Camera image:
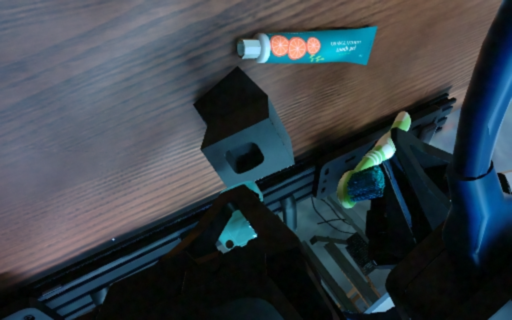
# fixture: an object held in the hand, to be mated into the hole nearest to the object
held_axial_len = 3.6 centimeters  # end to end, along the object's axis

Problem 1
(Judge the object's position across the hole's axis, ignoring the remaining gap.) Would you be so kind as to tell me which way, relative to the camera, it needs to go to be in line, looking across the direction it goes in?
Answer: Toward the camera
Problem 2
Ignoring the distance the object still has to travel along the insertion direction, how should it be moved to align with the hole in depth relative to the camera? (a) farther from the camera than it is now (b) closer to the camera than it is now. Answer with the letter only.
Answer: b
